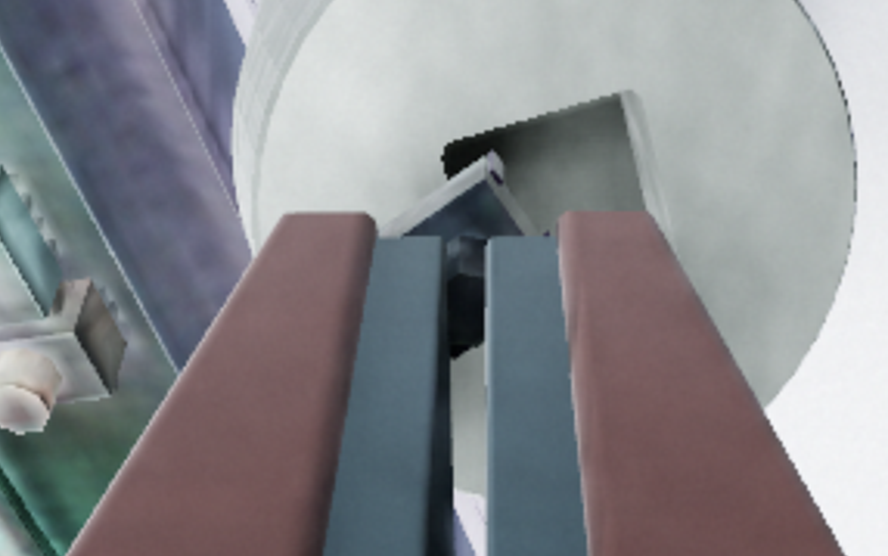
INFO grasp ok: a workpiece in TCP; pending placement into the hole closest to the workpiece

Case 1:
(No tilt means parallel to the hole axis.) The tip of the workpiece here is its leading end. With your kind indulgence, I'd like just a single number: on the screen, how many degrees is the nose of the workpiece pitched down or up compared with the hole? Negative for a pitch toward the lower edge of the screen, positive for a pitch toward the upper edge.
+4°
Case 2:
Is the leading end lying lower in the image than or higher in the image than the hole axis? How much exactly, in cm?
0.0 cm
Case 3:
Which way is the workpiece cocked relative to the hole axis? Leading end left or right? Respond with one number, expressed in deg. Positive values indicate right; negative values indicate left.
9
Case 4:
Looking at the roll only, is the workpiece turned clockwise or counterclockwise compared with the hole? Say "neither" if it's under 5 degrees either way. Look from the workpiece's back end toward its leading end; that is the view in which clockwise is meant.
counterclockwise
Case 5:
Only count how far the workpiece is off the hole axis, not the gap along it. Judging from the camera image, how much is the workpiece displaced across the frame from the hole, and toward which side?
6 mm toward the left
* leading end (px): [468, 237]
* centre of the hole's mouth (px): [563, 213]
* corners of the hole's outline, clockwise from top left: [438, 145], [639, 86], [682, 278], [489, 336]
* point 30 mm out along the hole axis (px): [705, 382]
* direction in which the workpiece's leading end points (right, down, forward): [-0.04, -0.52, 0.85]
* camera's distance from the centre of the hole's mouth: 12.3 cm
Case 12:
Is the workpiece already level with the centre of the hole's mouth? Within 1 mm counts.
no
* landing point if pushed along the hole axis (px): [450, 208]
